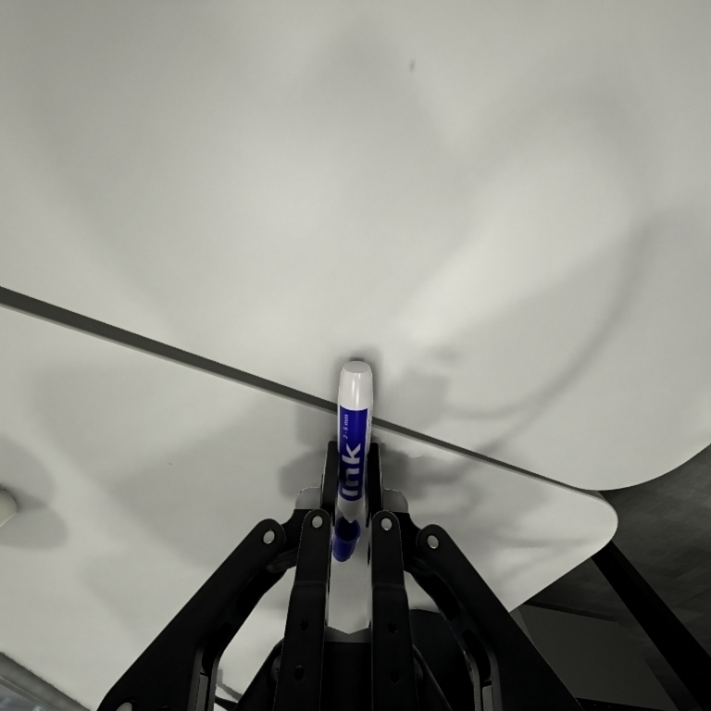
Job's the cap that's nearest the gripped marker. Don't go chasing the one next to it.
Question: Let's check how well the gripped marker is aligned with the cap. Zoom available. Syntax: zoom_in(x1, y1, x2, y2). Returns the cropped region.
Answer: zoom_in(290, 460, 390, 560)
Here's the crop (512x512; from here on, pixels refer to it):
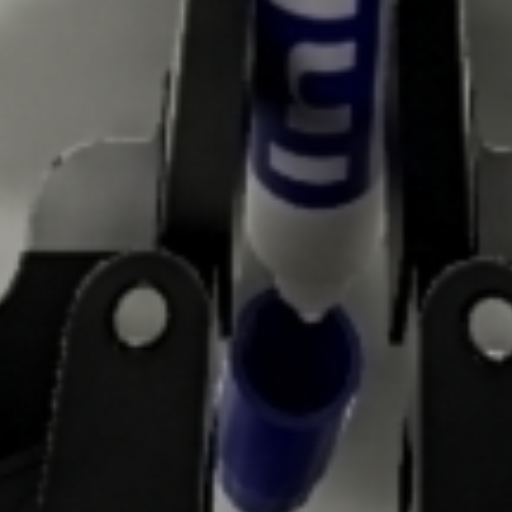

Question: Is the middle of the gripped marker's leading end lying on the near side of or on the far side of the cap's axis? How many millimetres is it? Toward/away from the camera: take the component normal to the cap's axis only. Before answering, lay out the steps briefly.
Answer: Leading end at (311, 306), cap at (296, 353)
Gap along the axis ≈ 10.5 mm
Pushed straight in, it lands at (297, 353)
Its miss has a component of 0.0 px to the near side
Scale that way ≈ 7.69 px/mm
Offset = 0.0 / 7.69 = 0.0 mm
So: 0.0 mm

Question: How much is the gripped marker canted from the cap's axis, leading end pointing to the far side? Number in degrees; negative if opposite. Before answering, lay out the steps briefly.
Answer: Leading end at (311, 306)
50 mm back along its center line: (323, 37)
If it were straight, that would be at (386, 39)
The difference has a component of 15.6 px to the near side
At about 7.05 px/mm, that's 15.6 / 7.05 = 2.2 mm
Its rear end leans asin(2.2 / 50) = 3° that way, so its leading end points to the far side
So: +3

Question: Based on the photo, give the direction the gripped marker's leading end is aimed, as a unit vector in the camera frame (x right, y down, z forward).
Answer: [-0.04, 0.90, 0.42]
